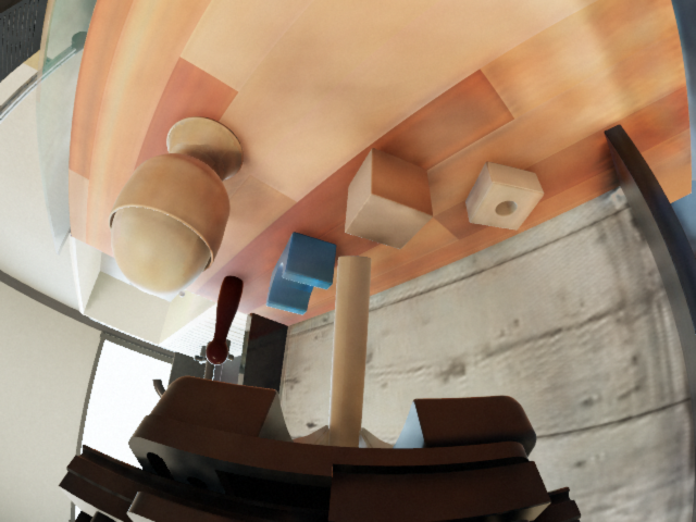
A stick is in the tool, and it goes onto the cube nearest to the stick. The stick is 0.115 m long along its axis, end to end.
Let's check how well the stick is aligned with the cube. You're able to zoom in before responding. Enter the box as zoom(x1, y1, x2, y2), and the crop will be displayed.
zoom(200, 160, 480, 440)
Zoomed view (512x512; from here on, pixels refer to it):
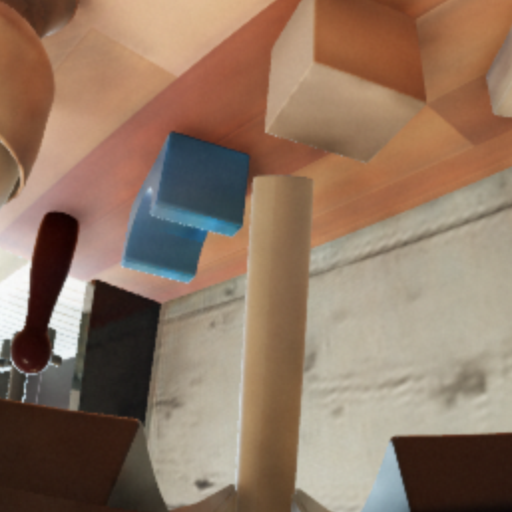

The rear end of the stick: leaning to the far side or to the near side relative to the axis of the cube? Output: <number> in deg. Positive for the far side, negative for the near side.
24

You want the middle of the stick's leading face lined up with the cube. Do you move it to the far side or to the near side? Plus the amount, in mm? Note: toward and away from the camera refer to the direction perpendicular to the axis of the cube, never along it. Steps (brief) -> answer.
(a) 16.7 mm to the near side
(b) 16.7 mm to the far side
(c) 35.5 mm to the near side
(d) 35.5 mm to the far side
Leading end at (283, 178), cube at (343, 118)
Gap along the axis ≈ 6.7 mm
Pushed straight on, it lands at (284, 157)
Its miss has a component of 40.1 px to the far side
Scale that way ≈ 2.4 px/mm
Offset = 40.1 / 2.4 = 16.7 mm
So: a

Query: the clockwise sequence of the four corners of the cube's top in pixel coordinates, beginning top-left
(313, 61), (429, 103), (367, 164), (263, 133)

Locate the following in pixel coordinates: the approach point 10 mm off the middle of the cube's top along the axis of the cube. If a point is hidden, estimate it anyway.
(343, 153)

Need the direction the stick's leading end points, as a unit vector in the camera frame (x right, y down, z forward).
[0.05, -0.99, 0.13]

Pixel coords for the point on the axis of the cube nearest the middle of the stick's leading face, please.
(343, 141)
